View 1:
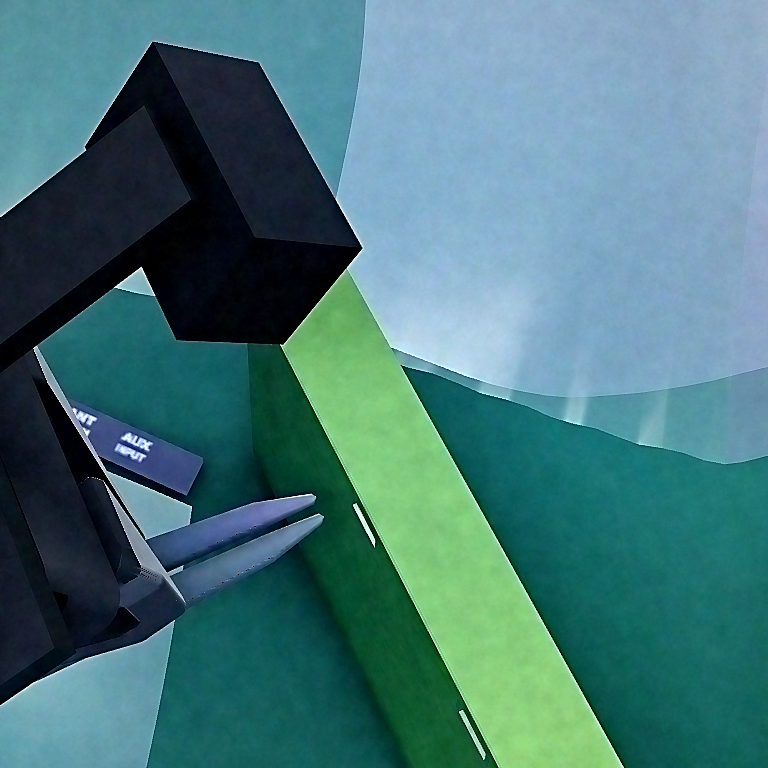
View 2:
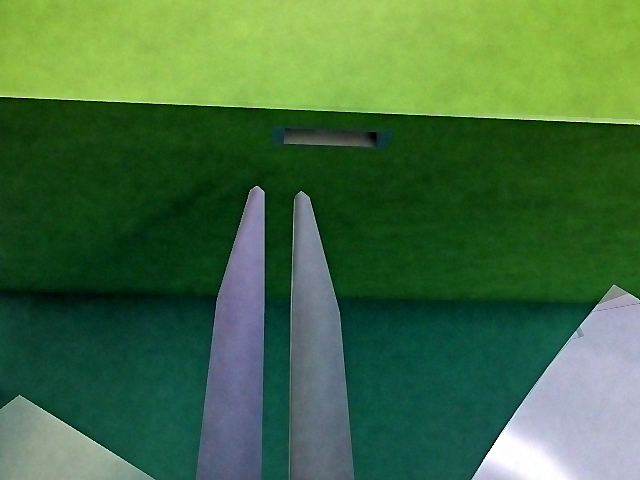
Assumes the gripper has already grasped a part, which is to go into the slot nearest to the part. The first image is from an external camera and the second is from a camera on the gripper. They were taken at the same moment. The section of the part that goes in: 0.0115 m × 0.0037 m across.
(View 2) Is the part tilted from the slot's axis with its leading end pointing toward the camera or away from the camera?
Toward
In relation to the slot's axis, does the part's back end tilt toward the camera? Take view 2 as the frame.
No
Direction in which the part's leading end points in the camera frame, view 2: [0.00, -0.97, 0.25]
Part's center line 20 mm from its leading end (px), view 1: (242, 541)
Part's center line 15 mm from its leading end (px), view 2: (276, 310)
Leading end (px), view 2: (278, 187)
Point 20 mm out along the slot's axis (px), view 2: (333, 290)
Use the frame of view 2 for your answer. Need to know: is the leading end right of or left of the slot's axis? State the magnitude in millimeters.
Left, 6.6 mm
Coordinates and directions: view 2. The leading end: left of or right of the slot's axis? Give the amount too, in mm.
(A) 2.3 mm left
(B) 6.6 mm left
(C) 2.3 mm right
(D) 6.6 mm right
B
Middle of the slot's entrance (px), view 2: (332, 138)
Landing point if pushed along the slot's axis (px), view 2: (279, 127)
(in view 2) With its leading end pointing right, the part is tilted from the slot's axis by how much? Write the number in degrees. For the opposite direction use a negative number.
0
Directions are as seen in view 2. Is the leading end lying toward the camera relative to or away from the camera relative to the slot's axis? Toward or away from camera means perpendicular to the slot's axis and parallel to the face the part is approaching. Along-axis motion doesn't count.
Toward
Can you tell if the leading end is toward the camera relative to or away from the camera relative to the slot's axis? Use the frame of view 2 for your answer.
Toward
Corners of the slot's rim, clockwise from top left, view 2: (285, 128), (382, 132), (376, 147), (283, 143)
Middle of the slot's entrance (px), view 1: (363, 522)
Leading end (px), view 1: (320, 506)
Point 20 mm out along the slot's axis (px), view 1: (285, 554)
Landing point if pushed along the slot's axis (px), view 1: (351, 493)
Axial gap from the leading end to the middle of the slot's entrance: 8.0 mm
